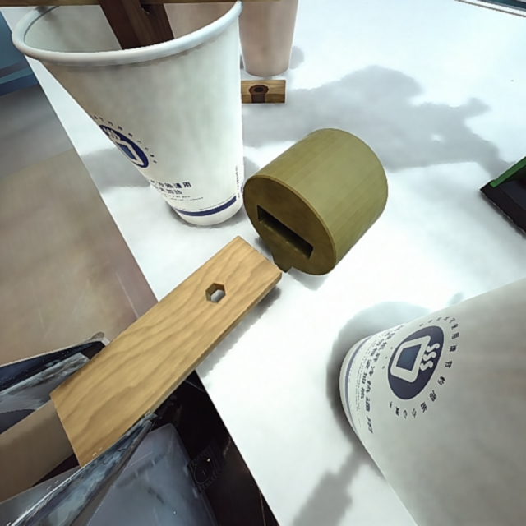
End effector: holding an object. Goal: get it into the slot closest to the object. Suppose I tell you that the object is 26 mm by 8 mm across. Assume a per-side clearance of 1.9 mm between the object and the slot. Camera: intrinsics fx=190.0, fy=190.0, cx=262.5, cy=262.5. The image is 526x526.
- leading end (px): (259, 256)
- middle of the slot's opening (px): (282, 232)
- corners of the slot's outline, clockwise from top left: (256, 203), (314, 247), (308, 260), (258, 221)
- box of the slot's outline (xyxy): [256, 203, 314, 260]
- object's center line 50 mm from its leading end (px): (161, 348)
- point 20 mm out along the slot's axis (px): (248, 264)
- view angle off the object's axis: 71.2 degrees
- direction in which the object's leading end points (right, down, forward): [0.69, -0.66, 0.31]
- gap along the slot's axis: 12.5 mm
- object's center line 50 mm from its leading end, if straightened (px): (162, 346)
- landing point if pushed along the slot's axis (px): (279, 238)
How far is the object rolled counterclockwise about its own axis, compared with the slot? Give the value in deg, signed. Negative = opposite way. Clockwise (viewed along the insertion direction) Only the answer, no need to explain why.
1.0
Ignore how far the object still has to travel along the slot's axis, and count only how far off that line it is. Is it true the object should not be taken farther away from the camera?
Yes
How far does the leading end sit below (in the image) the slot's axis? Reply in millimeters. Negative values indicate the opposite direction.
0.8
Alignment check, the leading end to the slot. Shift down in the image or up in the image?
up
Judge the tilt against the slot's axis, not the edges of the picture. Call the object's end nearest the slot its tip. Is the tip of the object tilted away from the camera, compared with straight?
Yes
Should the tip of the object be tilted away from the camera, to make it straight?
No
